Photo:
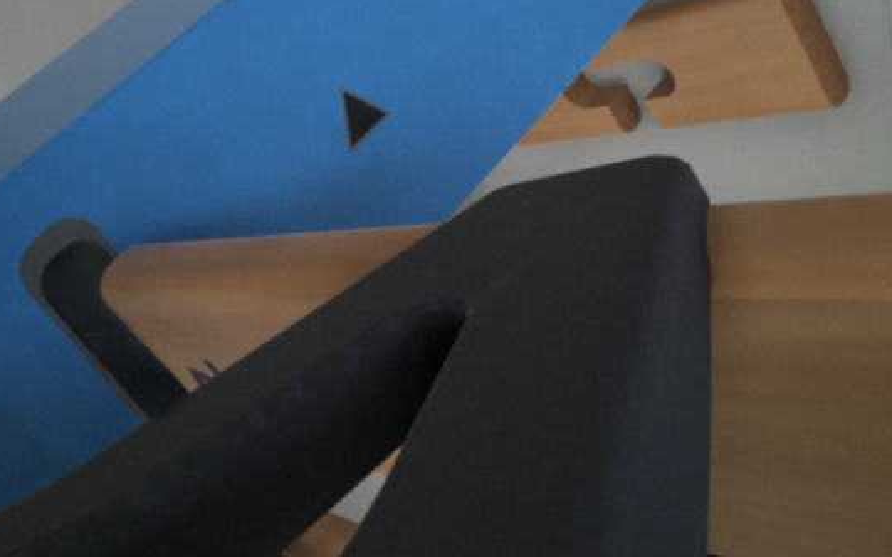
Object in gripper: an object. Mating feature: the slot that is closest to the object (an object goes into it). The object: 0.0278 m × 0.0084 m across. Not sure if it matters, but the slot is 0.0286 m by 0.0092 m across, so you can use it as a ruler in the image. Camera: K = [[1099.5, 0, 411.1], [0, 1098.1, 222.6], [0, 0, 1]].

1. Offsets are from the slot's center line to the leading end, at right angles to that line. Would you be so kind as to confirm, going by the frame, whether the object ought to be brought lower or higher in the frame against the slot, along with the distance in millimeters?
Lower, 0.9 mm
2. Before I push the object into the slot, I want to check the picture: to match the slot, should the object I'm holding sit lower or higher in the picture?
lower
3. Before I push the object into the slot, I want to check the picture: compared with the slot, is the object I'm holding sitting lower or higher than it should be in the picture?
higher
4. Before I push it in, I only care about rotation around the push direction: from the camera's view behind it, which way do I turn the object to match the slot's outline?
Clockwise
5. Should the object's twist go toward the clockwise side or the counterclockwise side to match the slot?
clockwise
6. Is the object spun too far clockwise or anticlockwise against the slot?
anticlockwise
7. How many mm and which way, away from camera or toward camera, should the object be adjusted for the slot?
2.2 mm toward the camera.
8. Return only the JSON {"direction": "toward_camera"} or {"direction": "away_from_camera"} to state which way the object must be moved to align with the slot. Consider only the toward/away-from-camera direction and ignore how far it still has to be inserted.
{"direction": "toward_camera"}
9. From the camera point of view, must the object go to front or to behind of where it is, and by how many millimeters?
To front, 2.2 mm
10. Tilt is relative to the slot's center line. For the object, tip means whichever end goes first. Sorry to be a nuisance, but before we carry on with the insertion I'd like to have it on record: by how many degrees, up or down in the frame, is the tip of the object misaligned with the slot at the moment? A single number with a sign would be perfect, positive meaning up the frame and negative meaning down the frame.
-2°
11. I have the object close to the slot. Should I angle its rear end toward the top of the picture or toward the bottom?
Bottom
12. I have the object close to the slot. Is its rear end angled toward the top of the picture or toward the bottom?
Top
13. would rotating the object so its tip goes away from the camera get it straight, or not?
no
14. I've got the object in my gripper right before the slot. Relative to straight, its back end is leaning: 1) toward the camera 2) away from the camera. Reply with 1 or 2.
1
